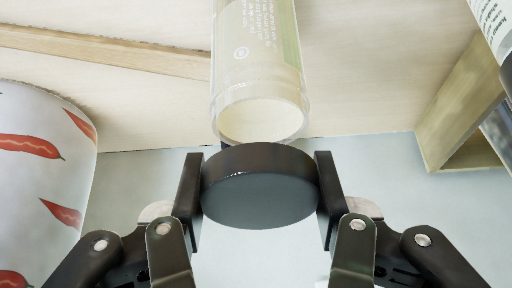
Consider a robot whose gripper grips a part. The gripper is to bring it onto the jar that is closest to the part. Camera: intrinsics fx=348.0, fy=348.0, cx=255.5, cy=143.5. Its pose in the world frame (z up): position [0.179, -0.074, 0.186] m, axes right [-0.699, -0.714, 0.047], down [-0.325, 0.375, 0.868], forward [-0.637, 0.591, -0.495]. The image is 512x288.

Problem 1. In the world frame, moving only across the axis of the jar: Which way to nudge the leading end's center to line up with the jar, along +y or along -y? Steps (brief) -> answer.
Move right ≈ 2.0 mm, along [-0.67, -0.74, 0.00]
Move to the far side ≈ 0.5 mm, along [-0.74, 0.67, 0.00]
y: 2.0 × -0.74 + 0.5 × 0.67 = -1.1 mm
Final answer: -y
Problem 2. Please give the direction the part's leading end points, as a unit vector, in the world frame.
[-0.11, 0.09, -0.99]
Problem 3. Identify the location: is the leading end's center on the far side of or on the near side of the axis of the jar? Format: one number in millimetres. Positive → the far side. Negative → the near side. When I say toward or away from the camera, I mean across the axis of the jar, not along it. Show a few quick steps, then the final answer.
Leading end at (258, 177), jar at (260, 126)
Gap along the axis ≈ 26.4 mm
Pushed straight on, it lands at (256, 125)
Its miss has a component of 0.6 px to the near side
Scale that way ≈ 1.16 px/mm
Offset = 0.6 / 1.16 = 0.5 mm
Final answer: -0.5
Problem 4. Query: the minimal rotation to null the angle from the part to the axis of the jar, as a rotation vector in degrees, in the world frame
[-5, -6, 0]
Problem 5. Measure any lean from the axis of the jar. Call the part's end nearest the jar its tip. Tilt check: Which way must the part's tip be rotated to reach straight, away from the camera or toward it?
The tip must be rotated 8° toward the camera.
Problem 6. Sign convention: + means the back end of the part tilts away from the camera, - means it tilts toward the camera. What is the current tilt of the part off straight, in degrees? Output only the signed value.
-8
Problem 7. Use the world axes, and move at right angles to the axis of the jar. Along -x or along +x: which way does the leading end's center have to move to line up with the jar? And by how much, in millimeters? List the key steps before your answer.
Move right ≈ 2.0 mm, along [-0.67, -0.74, 0.00]
Move to the far side ≈ 0.5 mm, along [-0.74, 0.67, 0.00]
x: 2.0 × -0.67 + 0.5 × -0.74 = -1.7 mm
Final answer: -x, 1.7 mm
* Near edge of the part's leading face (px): (256, 141)
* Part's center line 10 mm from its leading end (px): (259, 198)
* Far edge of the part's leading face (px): (260, 205)
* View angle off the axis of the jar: 57°
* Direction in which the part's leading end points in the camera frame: [-0.03, -0.79, 0.61]
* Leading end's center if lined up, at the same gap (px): (263, 177)
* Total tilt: 8°
